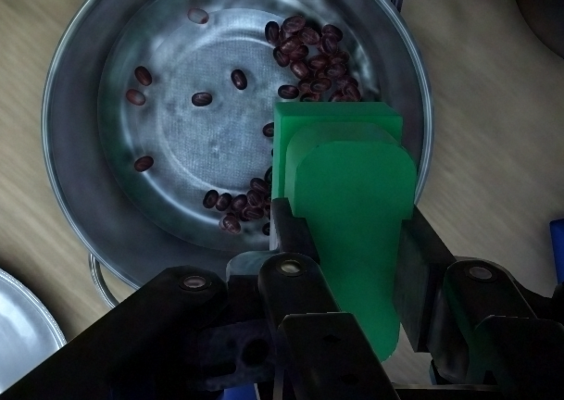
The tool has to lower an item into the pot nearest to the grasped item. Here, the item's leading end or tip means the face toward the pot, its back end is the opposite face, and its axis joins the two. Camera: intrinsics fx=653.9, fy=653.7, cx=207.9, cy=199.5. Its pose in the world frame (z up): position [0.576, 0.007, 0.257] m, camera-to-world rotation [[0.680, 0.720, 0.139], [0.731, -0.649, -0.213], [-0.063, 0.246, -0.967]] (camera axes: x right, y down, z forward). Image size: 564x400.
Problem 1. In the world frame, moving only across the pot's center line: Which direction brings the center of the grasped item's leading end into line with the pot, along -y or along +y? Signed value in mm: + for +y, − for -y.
-7.3
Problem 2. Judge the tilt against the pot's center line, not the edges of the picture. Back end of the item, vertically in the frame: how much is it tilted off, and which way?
5°, down
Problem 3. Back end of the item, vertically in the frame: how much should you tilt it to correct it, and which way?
5°, up
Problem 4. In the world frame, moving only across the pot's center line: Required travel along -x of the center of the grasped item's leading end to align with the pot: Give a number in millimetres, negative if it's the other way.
32.1
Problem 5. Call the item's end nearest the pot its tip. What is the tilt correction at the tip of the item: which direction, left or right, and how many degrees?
Right, 3°
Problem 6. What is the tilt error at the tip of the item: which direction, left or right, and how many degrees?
Left, 3°
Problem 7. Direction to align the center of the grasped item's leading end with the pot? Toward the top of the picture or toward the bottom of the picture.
Up
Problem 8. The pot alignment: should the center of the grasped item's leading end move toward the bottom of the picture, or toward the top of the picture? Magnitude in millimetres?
18.6 mm up
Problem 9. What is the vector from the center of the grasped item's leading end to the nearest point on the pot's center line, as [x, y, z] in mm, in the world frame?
[-32.1, -7.3, 0.0]
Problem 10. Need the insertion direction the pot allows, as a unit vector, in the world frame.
[0.00, 0.00, -1.00]
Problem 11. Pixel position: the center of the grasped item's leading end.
(323, 207)
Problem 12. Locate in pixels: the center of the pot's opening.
(233, 138)
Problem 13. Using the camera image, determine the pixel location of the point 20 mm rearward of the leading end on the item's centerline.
(335, 232)
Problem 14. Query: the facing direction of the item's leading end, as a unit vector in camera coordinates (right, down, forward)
[0.01, -0.33, 0.94]
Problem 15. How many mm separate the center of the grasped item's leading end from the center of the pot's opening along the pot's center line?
Can't tell exactly from nearly end-on: roughly 2 to 23 mm. A side view would help.
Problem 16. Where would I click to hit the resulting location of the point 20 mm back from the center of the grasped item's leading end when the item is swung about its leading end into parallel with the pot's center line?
(332, 226)
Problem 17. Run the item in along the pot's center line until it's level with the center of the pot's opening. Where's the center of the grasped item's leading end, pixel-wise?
(320, 198)
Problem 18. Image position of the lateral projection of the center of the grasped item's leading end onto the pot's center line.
(232, 144)
